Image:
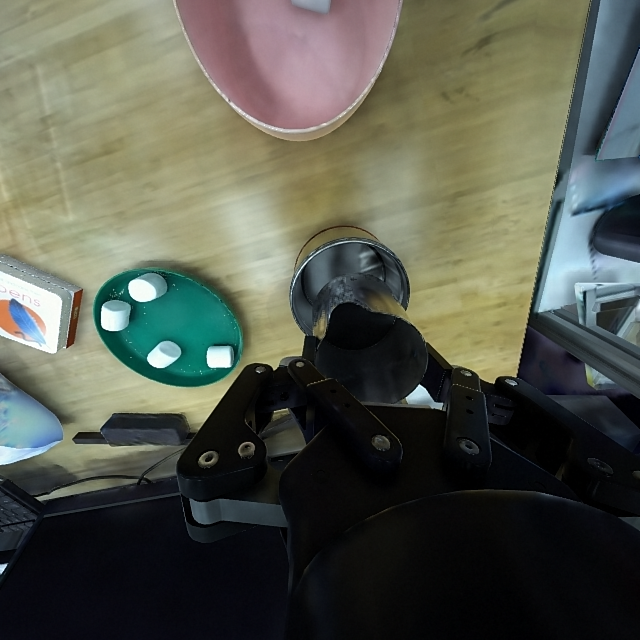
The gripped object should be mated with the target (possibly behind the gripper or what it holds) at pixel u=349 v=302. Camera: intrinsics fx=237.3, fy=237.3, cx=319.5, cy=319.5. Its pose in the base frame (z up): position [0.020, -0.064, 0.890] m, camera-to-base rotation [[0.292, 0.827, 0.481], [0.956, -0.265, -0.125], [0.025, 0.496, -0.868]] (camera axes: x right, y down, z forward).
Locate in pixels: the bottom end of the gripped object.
(354,314)
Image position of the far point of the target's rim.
(363,346)
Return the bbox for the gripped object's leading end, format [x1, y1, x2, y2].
[312, 272, 397, 351]
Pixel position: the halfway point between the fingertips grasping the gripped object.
(363,346)
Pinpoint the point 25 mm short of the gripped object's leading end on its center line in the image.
(357,325)
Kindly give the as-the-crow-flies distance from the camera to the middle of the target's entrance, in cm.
22.7 cm
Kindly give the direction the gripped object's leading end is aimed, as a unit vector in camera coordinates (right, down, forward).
[0.02, -0.38, 0.92]
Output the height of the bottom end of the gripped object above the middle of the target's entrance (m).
0.0078
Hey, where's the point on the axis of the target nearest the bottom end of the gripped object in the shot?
(351,305)
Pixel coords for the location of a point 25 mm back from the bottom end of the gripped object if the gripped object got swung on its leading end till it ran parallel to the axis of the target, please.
(358,328)
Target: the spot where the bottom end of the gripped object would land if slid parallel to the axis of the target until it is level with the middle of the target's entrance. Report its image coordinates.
(353,310)
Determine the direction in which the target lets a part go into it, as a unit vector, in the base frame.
[0.00, 0.00, -1.00]
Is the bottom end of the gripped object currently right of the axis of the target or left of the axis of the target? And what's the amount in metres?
0.0006 m right
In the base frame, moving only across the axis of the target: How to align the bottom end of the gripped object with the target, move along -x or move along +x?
-x
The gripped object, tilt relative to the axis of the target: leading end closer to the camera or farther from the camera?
Farther
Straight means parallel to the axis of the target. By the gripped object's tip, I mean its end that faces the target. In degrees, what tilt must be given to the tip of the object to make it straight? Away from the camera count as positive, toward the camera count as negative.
-8°
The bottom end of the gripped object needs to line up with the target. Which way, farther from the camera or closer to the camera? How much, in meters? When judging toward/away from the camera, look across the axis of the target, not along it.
0.0100 m closer
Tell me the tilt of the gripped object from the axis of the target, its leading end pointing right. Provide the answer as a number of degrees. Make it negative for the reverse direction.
0
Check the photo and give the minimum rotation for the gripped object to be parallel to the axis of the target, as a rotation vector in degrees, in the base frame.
[0, 8, 0]
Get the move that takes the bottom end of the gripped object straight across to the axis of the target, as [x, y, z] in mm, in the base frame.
[-9.9, -0.9, 0.0]
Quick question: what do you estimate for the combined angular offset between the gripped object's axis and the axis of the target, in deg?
8
